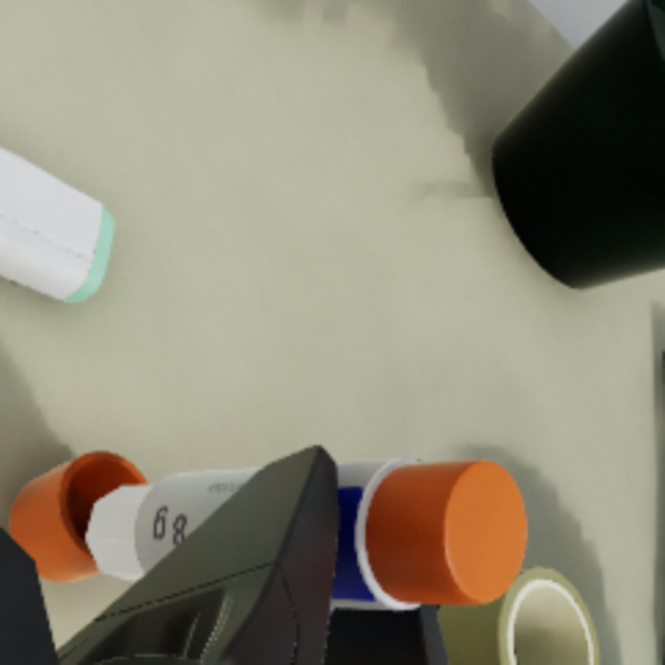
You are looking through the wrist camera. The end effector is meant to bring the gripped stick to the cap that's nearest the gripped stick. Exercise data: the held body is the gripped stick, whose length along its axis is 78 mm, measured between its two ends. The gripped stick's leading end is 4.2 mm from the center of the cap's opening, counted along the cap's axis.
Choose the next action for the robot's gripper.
Tilt the gripped stick's rear end 13.2° up in the image and 4.3° away from the camera, pivoting on its leading end. Move the gripped stick 5 mm up in the image and 2 mm away from the camera. Then slide it straight in.
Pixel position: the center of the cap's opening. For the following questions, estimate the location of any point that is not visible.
[109, 507]
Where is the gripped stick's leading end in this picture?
[125, 533]
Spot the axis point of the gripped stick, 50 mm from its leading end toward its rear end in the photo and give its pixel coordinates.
[330, 535]
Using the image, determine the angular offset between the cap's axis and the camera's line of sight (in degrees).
36.9°
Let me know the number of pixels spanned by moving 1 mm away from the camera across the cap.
4.4
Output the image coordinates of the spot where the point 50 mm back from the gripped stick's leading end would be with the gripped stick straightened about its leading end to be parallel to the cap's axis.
[321, 451]
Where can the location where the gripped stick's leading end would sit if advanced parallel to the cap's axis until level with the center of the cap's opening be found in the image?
[112, 538]
